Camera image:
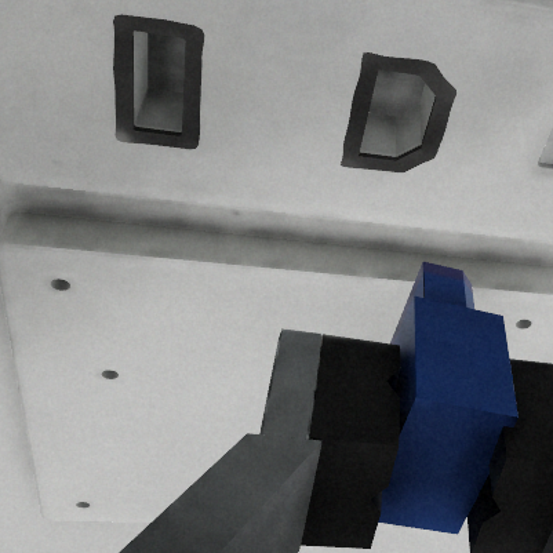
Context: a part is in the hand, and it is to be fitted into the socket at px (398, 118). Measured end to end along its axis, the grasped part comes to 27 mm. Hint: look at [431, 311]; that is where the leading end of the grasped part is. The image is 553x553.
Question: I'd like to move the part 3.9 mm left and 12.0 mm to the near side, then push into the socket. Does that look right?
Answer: No. Tilt the part's back end 12.0 degrees to the far side, pivoting on its leading end. Then make that move, and slide it straight in.
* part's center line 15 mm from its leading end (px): [434, 391]
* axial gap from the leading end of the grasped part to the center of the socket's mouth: 29.1 mm
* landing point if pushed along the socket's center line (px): [424, 171]
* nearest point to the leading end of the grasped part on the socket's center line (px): [401, 259]
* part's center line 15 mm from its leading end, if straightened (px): [436, 406]
